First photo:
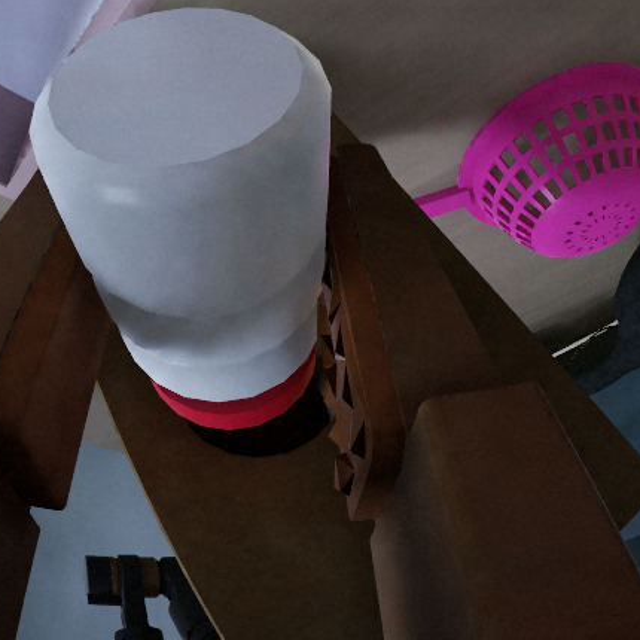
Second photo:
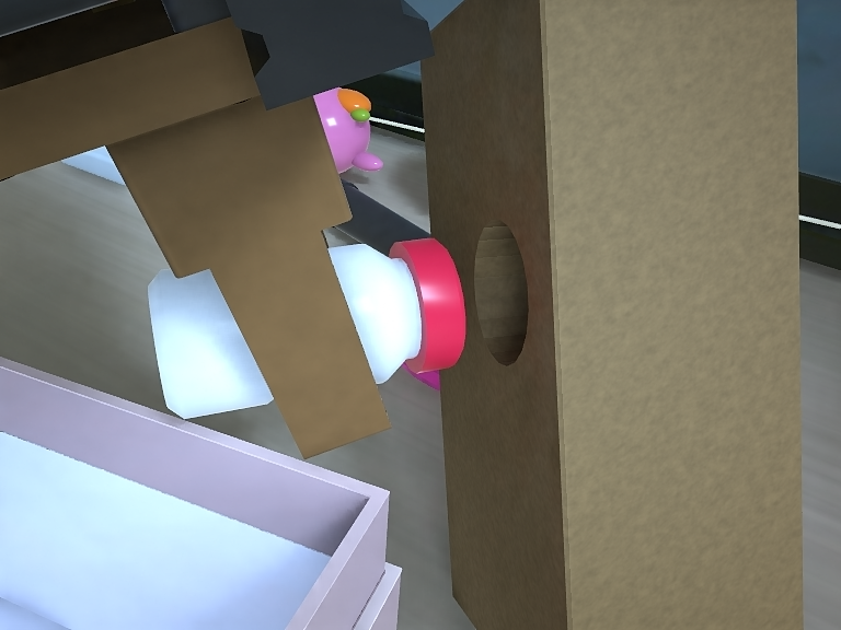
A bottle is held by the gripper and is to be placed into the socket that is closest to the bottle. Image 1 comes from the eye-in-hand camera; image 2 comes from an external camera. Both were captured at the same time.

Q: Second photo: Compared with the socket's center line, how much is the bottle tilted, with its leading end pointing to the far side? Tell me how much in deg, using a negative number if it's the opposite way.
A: 1
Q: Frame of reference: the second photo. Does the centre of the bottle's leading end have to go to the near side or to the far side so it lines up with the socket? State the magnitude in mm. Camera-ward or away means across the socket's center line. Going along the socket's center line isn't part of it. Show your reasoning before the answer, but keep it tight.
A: The second photo: leading end at (444, 301), socket at (499, 292)
The first photo: leading end at (232, 355), socket at (257, 375)
Let g be the gap along the axis, d the offset away from the second photo's camera, and s the offset downward in the second photo
s ≈ 0.7 mm
In the second photo it looks 8.8 mm out along the axis: 0.93 g + 0.36 d = 8.8
In the first photo it looks -3.1 mm across the axis (right is positive): 0.85 d - 0.52 s = -3.1
Solving: g = 10.7 mm, d = -3.2 mm
So: Far side, 3.2 mm
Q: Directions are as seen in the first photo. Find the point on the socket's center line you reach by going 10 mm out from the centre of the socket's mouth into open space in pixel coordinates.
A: (256, 348)
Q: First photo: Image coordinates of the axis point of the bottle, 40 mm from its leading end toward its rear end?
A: (180, 116)
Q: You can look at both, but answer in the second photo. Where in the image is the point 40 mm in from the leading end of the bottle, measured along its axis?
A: (186, 342)
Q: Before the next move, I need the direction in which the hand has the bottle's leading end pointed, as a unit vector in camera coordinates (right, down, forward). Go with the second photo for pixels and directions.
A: [0.95, -0.15, 0.28]
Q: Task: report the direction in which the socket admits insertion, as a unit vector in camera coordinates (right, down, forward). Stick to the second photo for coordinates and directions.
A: [0.96, -0.09, 0.26]
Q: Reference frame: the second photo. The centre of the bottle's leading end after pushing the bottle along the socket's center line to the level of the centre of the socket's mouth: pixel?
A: (506, 296)
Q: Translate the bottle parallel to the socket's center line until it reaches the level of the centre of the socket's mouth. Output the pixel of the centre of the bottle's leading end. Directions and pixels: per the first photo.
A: (235, 383)
